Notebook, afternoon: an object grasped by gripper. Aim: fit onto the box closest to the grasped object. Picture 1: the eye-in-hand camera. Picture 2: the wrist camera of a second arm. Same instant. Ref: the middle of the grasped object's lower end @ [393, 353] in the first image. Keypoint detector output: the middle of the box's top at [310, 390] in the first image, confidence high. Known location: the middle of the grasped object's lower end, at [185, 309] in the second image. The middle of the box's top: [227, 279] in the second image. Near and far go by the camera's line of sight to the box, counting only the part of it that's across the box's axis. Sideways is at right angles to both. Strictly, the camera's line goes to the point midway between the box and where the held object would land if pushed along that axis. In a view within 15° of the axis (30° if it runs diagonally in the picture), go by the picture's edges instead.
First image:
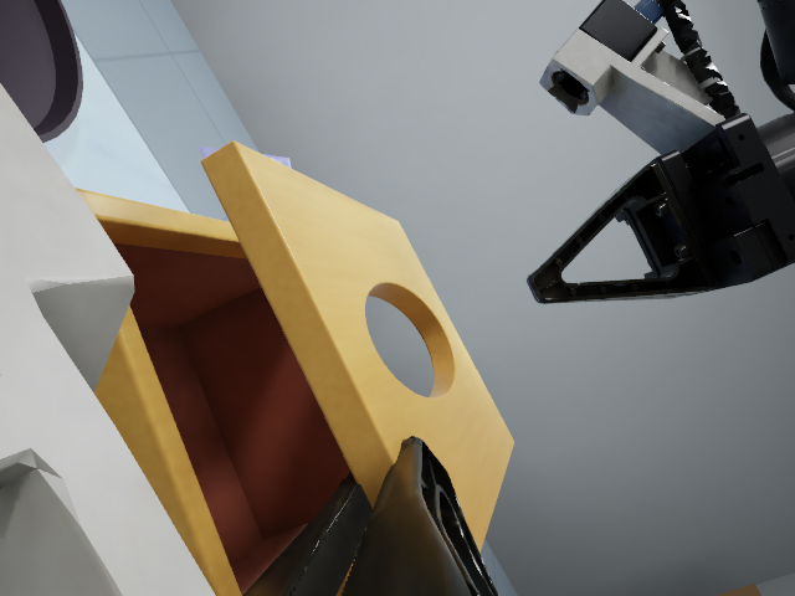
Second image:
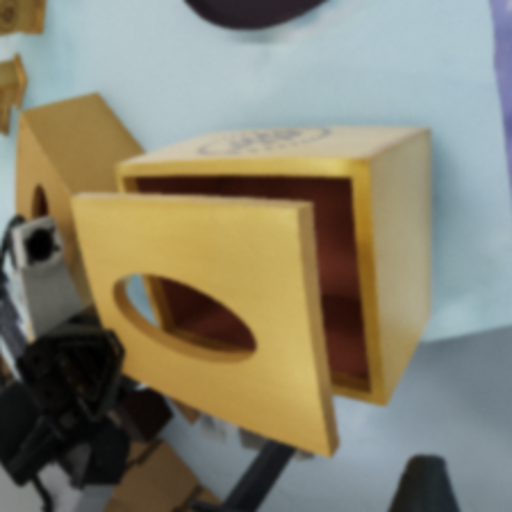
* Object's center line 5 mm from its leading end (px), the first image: [407, 345]
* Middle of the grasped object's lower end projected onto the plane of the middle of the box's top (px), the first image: [310, 389]
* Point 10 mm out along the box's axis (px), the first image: [337, 378]

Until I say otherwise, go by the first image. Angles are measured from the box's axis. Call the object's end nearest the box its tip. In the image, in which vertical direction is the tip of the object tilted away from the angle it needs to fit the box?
Down
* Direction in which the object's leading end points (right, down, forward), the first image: [-0.86, 0.47, 0.21]

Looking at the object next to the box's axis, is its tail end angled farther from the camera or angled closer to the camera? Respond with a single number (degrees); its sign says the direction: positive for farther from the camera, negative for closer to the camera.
0

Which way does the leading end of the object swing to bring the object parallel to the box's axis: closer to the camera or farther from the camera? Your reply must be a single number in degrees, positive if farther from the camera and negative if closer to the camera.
0

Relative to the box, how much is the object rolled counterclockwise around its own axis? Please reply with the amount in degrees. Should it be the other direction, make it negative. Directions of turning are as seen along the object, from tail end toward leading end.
0

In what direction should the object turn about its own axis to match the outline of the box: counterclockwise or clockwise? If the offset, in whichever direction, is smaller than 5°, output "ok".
ok
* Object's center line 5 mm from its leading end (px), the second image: [178, 315]
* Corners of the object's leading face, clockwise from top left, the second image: [84, 192], [314, 201], [340, 444], [130, 364]
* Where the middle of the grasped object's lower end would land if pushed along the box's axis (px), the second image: [227, 278]
